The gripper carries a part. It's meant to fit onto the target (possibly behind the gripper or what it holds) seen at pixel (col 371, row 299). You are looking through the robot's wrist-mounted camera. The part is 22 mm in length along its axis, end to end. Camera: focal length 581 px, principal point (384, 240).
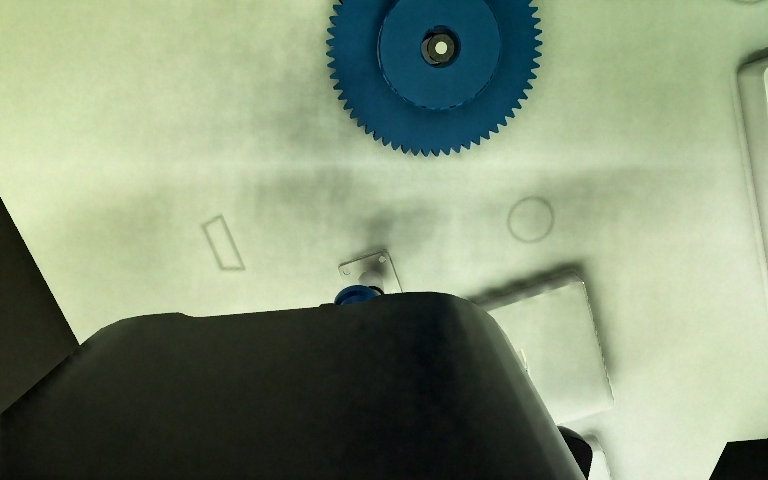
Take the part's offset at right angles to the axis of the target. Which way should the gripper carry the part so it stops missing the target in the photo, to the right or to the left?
It should carry it to the right.
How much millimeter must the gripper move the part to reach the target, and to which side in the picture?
4 mm to the right
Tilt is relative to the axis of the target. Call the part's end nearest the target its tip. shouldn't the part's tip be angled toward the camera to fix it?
no
